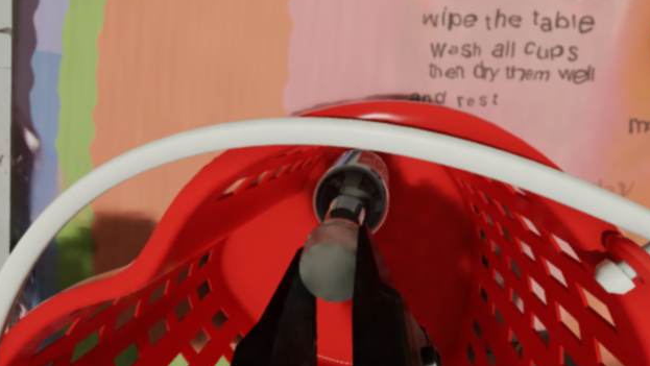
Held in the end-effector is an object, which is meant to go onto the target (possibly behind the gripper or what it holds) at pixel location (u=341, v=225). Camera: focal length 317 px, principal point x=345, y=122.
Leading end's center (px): x=340, y=245
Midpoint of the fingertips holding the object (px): x=336, y=237
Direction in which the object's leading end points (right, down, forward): [0.17, -0.17, 0.97]
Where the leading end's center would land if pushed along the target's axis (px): x=344, y=232
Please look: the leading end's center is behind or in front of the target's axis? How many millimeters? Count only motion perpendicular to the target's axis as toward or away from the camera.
2.2 mm behind
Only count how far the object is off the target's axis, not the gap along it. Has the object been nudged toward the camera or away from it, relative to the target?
Away from it
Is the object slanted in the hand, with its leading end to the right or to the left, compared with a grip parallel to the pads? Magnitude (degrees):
1° right
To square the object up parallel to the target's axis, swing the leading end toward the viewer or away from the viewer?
Away
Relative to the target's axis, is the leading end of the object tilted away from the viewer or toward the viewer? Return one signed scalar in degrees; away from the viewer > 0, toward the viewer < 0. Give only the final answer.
-6
